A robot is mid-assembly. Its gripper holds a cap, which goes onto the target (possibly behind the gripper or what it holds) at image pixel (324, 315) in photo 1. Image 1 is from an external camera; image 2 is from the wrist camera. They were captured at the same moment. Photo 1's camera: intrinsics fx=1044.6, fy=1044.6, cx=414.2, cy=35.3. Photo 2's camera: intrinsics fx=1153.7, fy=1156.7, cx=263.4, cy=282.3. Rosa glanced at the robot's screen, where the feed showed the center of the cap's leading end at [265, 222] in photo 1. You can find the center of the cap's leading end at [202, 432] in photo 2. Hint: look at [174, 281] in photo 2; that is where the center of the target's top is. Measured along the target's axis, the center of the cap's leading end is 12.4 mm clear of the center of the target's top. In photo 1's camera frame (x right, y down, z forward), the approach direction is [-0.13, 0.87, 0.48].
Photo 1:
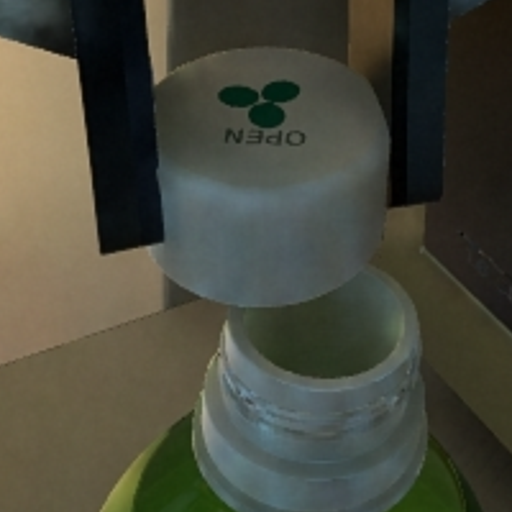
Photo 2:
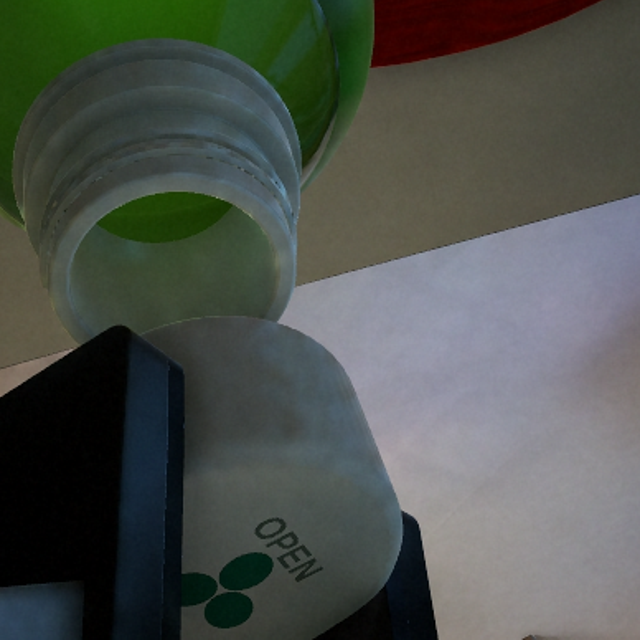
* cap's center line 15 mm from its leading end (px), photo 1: [266, 127]
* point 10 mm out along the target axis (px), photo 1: [331, 256]
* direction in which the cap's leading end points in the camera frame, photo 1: [-0.08, 0.84, 0.53]
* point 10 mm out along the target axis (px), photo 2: [183, 345]
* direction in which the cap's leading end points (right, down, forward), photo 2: [-0.21, -0.60, 0.77]
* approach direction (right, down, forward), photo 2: [-0.14, -0.59, 0.79]
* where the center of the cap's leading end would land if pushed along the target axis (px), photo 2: [190, 349]
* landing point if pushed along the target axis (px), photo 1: [259, 295]

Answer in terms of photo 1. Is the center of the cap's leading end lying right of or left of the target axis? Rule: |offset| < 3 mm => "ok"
left

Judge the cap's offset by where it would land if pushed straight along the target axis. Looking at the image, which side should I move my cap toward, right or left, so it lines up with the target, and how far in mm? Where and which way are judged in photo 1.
Right, 8.6 mm

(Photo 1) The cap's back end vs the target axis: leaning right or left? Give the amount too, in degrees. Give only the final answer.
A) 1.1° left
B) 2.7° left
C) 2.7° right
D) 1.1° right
B

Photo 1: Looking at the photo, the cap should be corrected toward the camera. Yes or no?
Yes

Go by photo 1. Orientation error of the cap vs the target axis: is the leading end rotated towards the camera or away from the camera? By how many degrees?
away, 3.2°
